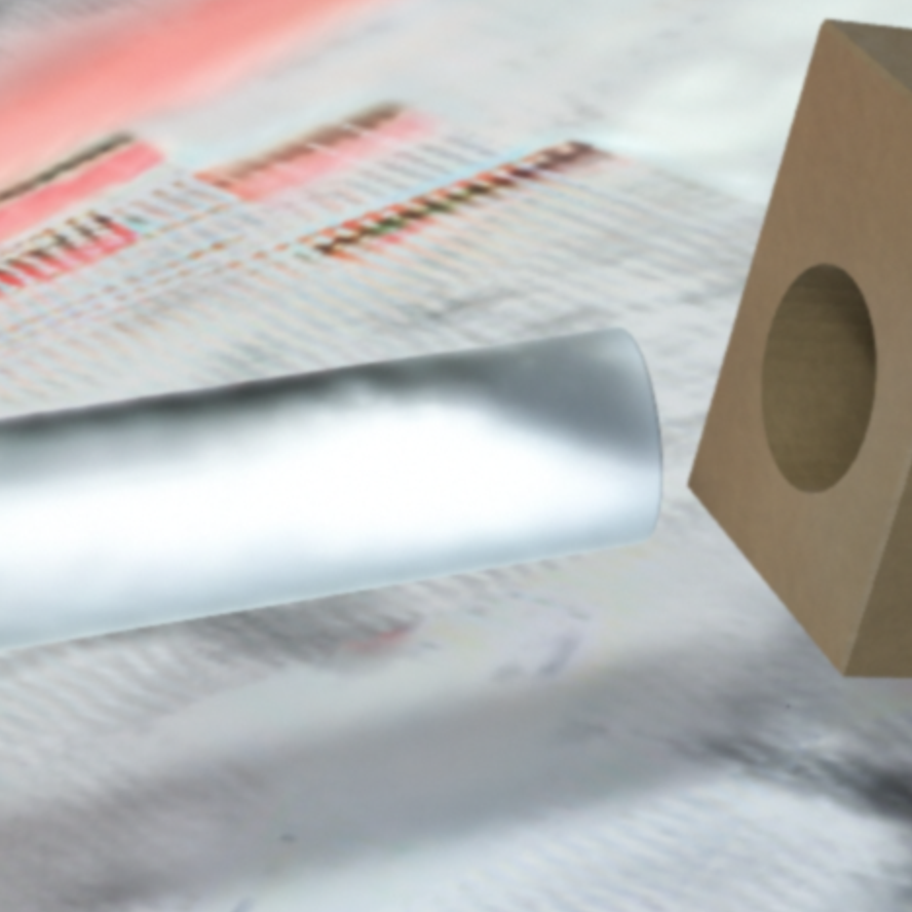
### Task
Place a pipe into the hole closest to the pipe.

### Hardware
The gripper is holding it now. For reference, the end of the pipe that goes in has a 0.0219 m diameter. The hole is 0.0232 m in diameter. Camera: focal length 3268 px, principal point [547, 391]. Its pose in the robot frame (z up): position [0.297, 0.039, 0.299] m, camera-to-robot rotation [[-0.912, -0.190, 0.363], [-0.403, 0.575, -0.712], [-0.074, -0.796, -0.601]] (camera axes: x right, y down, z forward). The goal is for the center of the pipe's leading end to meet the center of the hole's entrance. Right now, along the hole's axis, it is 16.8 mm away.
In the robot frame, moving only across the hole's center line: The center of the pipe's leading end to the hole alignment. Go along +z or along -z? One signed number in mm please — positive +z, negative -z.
8.2
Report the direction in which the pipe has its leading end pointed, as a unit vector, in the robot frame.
[-0.73, -0.67, -0.13]
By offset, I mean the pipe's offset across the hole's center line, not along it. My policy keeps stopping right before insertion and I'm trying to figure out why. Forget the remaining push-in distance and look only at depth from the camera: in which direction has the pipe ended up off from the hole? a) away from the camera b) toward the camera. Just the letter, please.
a
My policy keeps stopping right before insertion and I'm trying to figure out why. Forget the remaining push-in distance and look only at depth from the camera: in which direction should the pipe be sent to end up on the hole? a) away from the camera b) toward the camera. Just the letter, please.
b
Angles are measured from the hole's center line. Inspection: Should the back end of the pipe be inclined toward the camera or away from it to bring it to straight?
The back end should be inclined 7.8° toward the camera.
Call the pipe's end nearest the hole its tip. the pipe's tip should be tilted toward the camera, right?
no
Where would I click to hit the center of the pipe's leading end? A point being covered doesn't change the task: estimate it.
[637, 433]
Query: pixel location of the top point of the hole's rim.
[823, 262]
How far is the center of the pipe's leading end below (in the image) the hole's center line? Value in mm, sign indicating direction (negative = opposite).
6.5
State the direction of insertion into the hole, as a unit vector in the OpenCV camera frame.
[0.90, 0.05, 0.43]
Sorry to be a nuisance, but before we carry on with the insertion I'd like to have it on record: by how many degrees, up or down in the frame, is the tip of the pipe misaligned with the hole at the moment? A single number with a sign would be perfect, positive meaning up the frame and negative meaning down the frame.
+11.4°
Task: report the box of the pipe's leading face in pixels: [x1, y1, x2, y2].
[600, 325, 675, 540]
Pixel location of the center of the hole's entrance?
[817, 378]
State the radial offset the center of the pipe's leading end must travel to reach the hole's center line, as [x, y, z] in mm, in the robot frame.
[-3.5, -0.9, 8.2]
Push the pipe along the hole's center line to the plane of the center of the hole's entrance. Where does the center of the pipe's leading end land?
[783, 441]
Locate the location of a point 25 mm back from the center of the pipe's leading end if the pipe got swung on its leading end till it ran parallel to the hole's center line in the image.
[407, 421]
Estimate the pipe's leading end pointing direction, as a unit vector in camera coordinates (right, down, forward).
[0.94, -0.14, 0.29]
